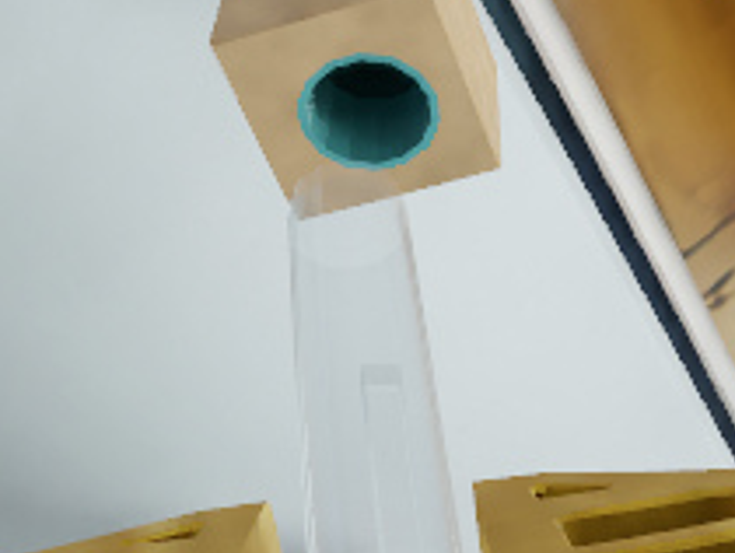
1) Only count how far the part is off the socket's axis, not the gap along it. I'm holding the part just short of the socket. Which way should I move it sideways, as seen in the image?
Right.
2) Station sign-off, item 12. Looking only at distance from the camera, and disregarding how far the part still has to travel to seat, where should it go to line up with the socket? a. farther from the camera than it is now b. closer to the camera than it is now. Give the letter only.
b
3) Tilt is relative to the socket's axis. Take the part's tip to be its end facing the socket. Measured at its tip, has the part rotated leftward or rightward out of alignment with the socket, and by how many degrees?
Leftward, 8°
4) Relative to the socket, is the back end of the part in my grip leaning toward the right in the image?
Yes
